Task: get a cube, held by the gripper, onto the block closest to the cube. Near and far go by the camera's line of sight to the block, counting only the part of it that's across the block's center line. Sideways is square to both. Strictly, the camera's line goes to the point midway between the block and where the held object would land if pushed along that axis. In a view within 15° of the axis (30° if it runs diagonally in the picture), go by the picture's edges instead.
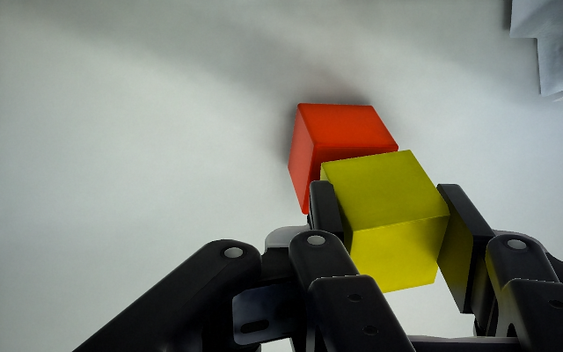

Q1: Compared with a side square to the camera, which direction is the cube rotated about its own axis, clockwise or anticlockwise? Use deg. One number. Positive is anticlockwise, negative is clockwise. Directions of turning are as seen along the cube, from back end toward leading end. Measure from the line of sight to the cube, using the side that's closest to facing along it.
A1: -25.2
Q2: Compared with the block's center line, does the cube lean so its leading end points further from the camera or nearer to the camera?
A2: Nearer
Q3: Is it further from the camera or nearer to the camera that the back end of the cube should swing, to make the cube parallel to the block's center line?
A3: Nearer
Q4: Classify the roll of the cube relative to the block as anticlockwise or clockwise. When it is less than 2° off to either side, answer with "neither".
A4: Anticlockwise
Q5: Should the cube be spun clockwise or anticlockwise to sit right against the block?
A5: clockwise
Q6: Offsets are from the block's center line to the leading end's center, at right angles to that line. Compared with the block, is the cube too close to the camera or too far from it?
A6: Too close
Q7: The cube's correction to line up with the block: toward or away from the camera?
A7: Away
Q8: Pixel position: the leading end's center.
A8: (361, 191)
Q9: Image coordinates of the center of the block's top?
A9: (350, 182)
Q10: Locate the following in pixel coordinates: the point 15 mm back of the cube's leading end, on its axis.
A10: (378, 223)
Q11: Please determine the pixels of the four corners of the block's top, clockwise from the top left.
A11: (315, 145), (400, 146), (381, 215), (302, 216)
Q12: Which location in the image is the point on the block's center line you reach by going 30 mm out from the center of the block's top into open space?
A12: (378, 239)
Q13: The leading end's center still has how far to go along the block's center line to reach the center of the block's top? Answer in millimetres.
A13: 10.6 mm
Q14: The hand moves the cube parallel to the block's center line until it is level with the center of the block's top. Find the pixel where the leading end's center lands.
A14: (352, 173)
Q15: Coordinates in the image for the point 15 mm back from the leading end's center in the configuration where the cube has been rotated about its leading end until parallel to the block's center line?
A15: (376, 220)
